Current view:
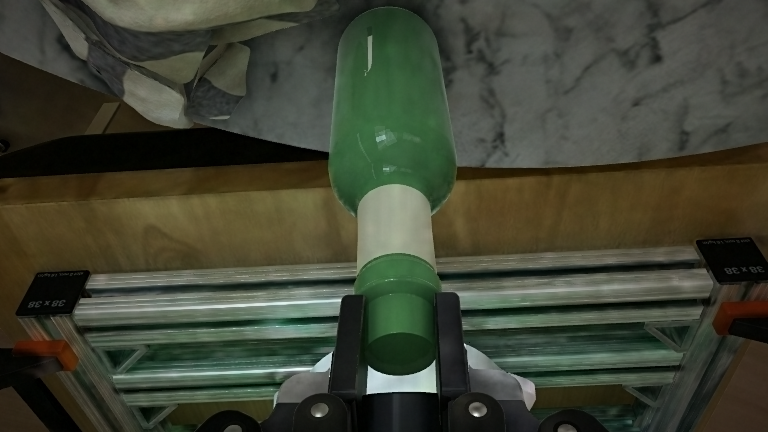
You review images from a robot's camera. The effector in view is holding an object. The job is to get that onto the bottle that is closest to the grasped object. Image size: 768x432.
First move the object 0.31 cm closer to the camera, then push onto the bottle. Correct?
No. Swing the object's tail end 27° closer to the camera, pivoting on its leading end. Then make that move, and push it straight on.
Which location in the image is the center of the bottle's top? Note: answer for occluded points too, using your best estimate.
(400, 355)
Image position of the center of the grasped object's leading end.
(401, 395)
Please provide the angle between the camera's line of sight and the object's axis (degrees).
85°
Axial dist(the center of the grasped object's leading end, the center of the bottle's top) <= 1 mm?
no
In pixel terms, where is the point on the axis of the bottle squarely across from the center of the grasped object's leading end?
(401, 389)
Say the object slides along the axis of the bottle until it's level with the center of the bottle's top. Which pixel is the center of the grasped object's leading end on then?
(399, 362)
